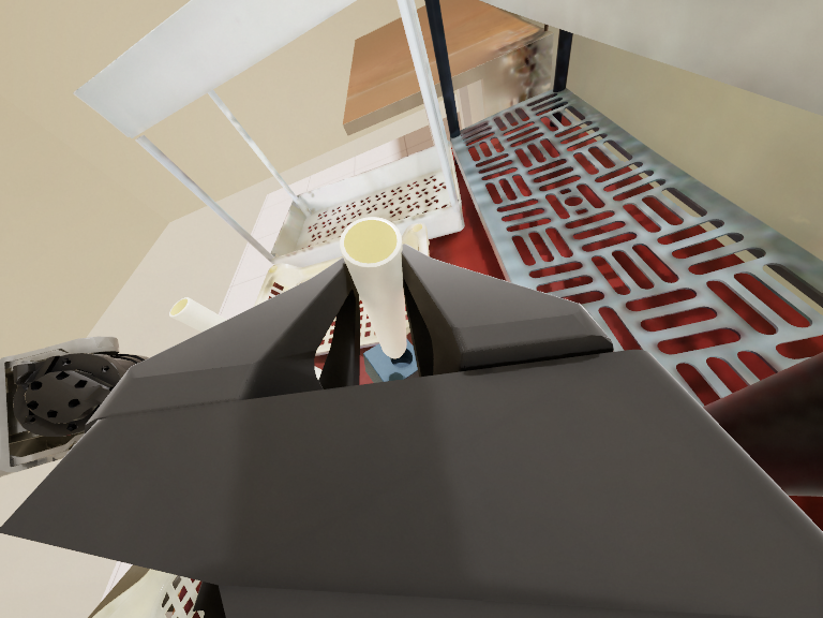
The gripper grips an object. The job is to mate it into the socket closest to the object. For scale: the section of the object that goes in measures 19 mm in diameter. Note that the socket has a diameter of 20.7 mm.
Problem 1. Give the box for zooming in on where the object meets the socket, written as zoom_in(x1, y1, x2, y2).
zoom_in(310, 290, 470, 450)
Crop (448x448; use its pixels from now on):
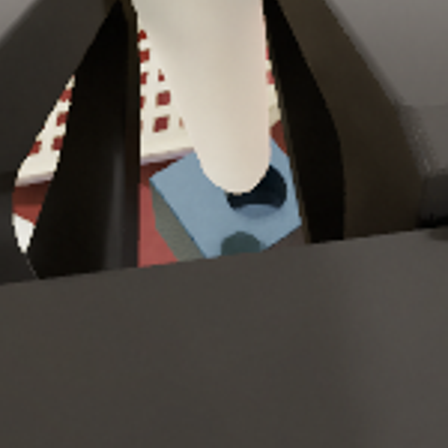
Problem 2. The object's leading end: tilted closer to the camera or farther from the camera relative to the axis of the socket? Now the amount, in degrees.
15° farther
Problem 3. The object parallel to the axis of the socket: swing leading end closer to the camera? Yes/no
yes
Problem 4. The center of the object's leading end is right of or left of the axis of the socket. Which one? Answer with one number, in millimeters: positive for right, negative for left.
-6
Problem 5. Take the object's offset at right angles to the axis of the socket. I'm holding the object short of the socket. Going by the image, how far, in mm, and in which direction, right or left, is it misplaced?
6 mm, left
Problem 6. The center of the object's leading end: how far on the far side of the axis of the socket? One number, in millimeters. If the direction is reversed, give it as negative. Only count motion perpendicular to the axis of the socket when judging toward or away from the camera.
-8
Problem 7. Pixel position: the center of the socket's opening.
(256, 189)
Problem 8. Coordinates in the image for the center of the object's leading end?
(238, 168)
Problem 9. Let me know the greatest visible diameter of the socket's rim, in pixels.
63
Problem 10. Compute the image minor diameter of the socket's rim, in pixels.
57
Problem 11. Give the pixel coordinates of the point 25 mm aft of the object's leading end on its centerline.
(233, 145)
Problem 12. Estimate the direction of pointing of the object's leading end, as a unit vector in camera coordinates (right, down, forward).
[0.00, 0.39, 0.92]
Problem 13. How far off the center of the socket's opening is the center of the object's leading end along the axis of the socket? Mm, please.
28 mm
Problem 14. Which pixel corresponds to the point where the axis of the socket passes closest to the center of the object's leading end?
(260, 146)
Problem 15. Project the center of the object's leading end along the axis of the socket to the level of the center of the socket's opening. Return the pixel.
(236, 209)
